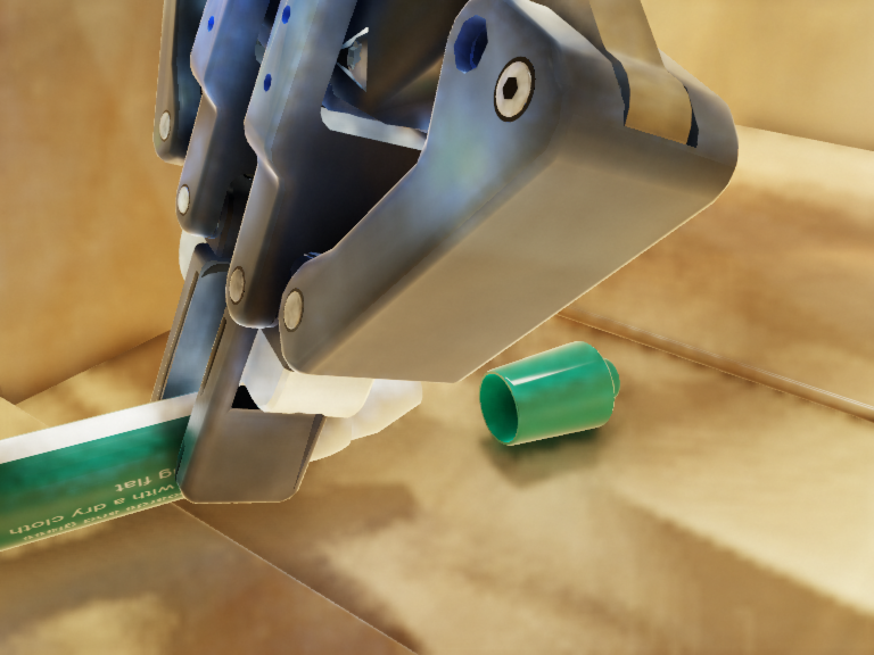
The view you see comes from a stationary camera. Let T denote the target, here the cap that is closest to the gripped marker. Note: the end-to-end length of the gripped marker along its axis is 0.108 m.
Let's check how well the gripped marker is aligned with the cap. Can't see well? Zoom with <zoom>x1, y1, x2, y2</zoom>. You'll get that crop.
<zoom>250, 260, 540, 550</zoom>
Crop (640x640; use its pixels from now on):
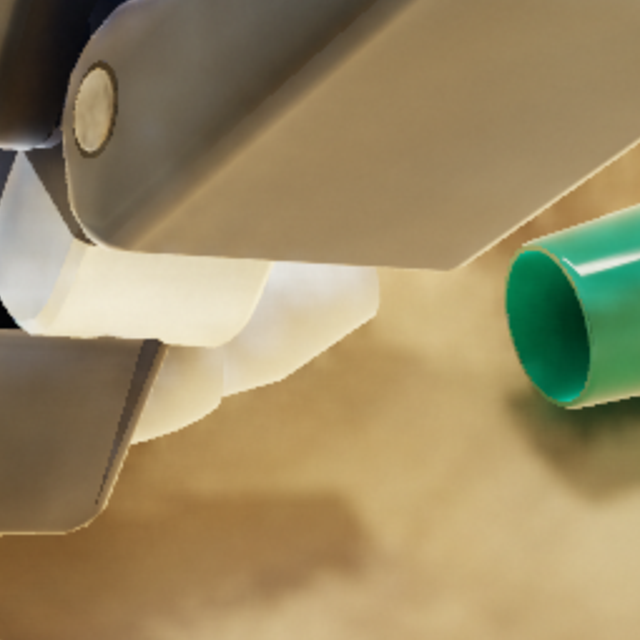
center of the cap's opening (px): (547, 326)
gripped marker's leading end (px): (359, 273)
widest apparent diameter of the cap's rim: 156 px
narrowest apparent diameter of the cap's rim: 74 px
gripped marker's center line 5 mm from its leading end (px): (309, 287)
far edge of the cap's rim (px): (511, 333)
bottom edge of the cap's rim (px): (567, 402)
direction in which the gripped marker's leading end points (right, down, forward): [0.89, -0.22, 0.40]
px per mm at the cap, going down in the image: 10.7
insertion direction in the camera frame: [0.88, -0.20, 0.44]
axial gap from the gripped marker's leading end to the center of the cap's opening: 18.1 mm
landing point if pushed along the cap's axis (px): (531, 231)
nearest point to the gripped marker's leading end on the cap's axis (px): (377, 372)
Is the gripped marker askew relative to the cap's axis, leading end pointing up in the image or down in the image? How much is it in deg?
up, 1°
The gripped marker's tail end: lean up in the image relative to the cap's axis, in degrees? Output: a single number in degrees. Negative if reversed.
-1
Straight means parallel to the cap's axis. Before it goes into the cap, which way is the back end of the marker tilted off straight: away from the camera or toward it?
The back end is tilted 2° away from the camera.
